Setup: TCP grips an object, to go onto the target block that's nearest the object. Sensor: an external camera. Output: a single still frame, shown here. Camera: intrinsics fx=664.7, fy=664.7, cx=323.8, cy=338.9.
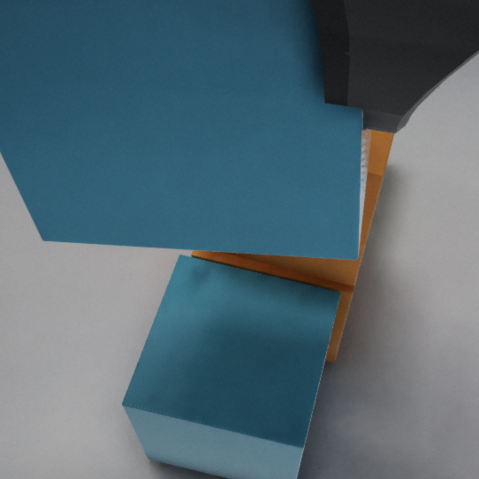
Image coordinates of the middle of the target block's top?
(237, 344)

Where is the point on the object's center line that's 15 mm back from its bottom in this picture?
(212, 52)

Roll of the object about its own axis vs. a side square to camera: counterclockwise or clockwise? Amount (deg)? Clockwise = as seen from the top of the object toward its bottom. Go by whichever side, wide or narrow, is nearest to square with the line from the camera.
Clockwise, 17°

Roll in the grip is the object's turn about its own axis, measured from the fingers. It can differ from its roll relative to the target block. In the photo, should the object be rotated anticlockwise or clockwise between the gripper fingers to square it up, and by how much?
It should be rotated 6° clockwise between the fingers.

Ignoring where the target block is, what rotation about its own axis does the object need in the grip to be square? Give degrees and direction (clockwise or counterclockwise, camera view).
6° clockwise

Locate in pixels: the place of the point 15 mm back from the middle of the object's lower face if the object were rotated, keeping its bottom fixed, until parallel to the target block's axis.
(224, 67)

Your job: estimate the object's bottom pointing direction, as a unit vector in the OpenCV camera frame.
[0.02, 0.62, 0.79]

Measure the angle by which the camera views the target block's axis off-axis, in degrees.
26°

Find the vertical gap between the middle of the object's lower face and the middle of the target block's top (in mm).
62.3 mm

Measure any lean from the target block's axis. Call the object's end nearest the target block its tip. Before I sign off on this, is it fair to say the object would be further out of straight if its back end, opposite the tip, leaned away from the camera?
Yes

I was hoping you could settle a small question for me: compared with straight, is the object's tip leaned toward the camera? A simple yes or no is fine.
Yes

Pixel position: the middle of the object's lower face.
(228, 153)

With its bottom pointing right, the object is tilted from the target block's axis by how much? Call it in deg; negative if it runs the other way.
6

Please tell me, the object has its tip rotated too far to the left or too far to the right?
Too far to the right.

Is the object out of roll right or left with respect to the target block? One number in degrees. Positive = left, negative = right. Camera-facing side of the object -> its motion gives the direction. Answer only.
-6

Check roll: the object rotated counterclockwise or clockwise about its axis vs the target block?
Counterclockwise
